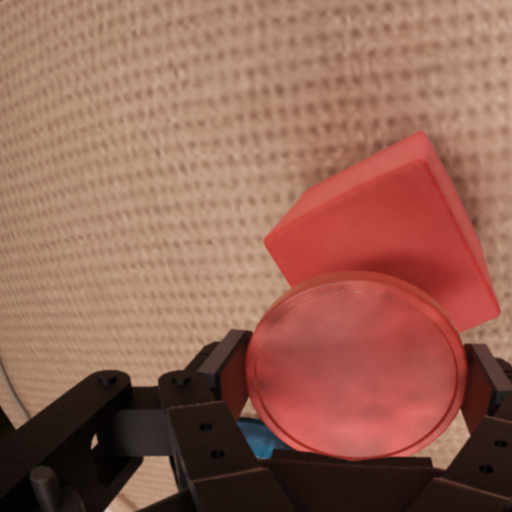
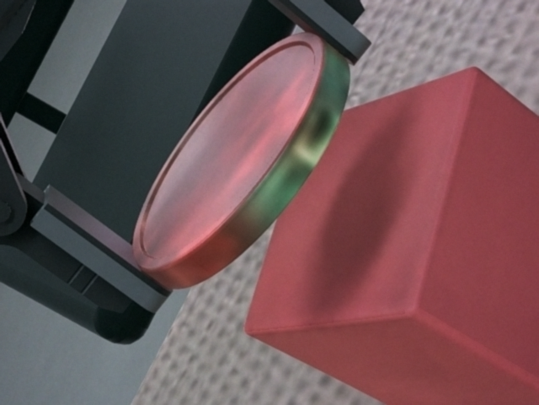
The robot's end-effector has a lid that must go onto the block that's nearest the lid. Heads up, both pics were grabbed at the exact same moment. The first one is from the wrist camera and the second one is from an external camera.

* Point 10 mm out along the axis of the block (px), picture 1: (379, 292)
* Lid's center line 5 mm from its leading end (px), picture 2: (234, 155)
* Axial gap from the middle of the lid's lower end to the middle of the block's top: 39.1 mm
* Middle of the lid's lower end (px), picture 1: (356, 371)
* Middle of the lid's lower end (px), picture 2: (249, 167)
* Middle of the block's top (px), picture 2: (350, 204)
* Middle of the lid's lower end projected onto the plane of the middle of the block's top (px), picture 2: (364, 236)
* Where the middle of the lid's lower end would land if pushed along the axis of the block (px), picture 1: (369, 310)
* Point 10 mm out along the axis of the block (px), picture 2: (323, 188)

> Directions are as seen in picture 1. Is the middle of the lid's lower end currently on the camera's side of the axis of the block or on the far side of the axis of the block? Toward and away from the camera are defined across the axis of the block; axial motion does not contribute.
Far side

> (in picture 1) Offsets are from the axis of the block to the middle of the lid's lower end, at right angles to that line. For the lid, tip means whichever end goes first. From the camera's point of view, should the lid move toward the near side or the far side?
Toward the near side.
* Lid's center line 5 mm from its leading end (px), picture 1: (355, 379)

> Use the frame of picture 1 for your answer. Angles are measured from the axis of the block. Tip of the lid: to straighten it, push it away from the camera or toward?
Toward

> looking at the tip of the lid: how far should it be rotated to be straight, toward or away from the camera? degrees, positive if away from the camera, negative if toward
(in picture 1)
-8°
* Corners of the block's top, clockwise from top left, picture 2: (303, 121), (476, 61), (412, 314), (236, 334)
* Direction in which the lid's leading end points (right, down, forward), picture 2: [0.74, 0.57, 0.36]
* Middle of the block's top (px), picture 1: (382, 279)

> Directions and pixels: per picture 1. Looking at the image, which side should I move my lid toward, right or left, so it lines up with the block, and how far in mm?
Right, 2.3 mm

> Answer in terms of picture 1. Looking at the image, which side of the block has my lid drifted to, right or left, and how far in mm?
Left, 2.3 mm
